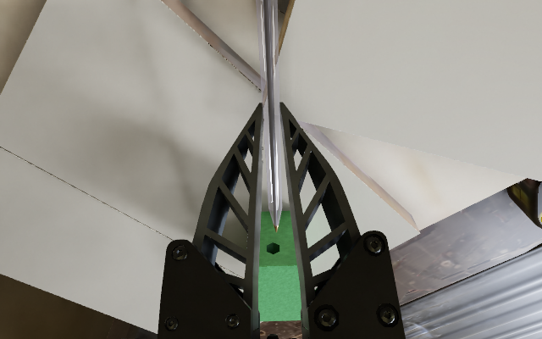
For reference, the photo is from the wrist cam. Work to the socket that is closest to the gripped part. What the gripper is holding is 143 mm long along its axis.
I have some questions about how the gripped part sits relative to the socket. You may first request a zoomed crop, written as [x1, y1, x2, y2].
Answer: [230, 170, 330, 270]
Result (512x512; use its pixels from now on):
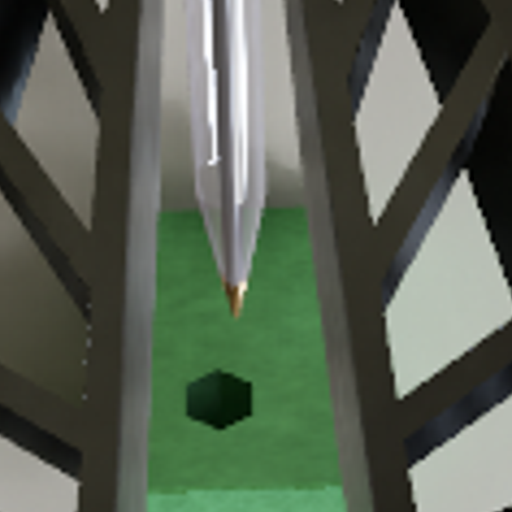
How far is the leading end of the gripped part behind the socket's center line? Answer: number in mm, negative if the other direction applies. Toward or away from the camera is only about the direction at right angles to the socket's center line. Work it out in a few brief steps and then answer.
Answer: Leading end at (236, 315), socket at (219, 399)
Gap along the axis ≈ 15.7 mm
Pushed straight in, it lands at (239, 411)
Its miss has a component of 12.7 px toward the viewer
Scale that way ≈ 7.27 px/mm
Offset = 12.7 / 7.27 = 1.7 mm
So: -1.7
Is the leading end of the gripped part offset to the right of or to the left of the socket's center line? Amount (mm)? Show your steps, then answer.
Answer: Leading end at (236, 315), socket at (219, 399)
Gap along the axis ≈ 15.7 mm
Pushed straight in, it lands at (239, 411)
Its miss has a component of 20.0 px to the right
Scale that way ≈ 9.01 px/mm
Offset = 20.0 / 9.01 = 2.2 mm
So: right, 2.2 mm
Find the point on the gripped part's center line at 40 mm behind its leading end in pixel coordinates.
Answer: (223, 19)
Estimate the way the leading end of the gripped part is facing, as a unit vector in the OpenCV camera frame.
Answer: [0.04, 0.78, 0.62]
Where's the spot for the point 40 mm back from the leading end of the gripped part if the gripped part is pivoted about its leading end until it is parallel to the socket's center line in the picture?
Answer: (224, 16)
